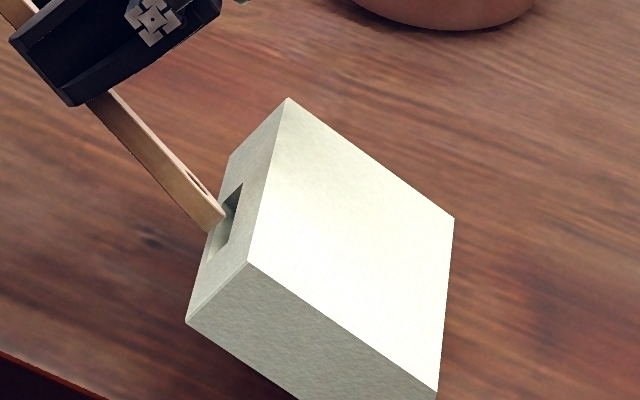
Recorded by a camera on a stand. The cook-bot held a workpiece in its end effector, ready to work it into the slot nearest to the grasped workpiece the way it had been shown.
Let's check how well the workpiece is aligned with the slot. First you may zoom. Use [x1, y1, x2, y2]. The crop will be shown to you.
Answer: [0, 40, 290, 330]
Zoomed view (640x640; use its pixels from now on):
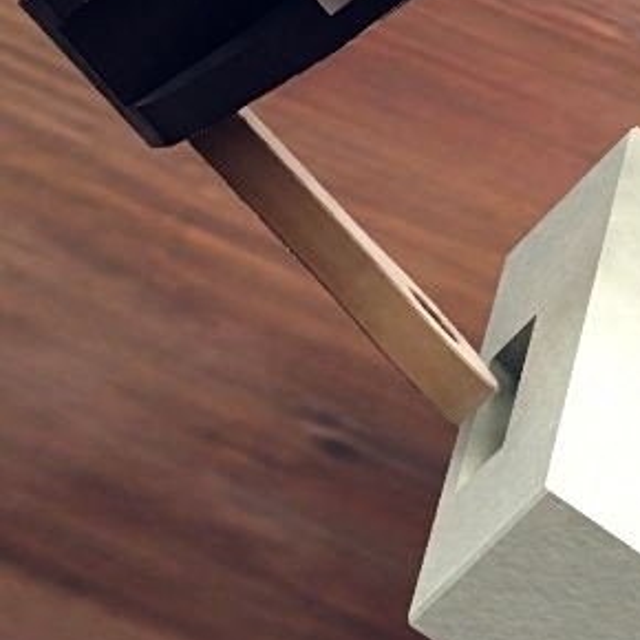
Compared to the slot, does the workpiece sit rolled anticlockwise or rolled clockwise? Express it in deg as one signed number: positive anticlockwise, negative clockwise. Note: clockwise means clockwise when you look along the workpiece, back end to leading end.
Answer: 27
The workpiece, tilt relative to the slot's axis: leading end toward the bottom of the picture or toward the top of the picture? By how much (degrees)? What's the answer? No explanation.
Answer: down, 12°
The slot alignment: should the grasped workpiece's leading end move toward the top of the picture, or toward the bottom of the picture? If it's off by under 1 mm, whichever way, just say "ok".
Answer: up
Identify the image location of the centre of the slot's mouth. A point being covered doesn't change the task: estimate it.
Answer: (496, 401)
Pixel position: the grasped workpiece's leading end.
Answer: (479, 404)
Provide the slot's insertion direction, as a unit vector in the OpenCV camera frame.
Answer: [0.78, 0.56, 0.29]
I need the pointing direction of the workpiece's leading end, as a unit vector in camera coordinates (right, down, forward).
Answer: [0.65, 0.71, 0.27]
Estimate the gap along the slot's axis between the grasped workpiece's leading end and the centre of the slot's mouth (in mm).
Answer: 1.4 mm
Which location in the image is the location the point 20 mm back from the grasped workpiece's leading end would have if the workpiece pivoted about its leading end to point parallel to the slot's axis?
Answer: (351, 315)
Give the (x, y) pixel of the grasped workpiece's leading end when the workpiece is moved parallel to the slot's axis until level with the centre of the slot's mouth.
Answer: (488, 410)
